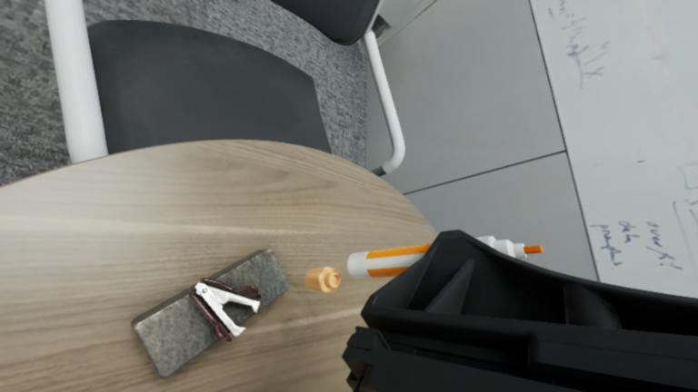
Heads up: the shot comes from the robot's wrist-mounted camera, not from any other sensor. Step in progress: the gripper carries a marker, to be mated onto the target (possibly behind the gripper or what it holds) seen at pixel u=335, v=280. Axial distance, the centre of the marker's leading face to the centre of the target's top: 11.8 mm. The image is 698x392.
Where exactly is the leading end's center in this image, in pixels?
[354, 265]
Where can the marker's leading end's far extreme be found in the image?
[362, 266]
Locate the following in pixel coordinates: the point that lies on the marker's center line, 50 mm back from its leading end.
[419, 260]
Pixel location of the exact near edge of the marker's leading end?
[346, 265]
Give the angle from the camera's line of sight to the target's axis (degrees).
38.6°
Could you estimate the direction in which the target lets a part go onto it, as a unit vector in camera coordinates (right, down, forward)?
[-0.66, 0.21, 0.72]
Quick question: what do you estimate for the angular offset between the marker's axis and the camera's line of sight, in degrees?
50.9°
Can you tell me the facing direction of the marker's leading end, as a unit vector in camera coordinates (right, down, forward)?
[-0.76, 0.23, 0.61]
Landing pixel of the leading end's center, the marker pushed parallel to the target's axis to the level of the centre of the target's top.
[344, 266]
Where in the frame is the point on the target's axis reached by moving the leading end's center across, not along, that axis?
[346, 280]
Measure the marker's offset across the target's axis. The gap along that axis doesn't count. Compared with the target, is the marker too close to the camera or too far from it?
Too far
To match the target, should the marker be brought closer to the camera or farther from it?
Closer
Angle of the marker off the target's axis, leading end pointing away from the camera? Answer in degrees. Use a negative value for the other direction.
-8.2
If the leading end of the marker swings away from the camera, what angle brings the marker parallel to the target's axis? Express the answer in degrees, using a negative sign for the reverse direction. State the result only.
8.2
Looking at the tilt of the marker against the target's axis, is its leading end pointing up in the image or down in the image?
Down
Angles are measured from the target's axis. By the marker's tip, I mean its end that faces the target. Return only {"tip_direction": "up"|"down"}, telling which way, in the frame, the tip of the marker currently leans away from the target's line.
{"tip_direction": "down"}
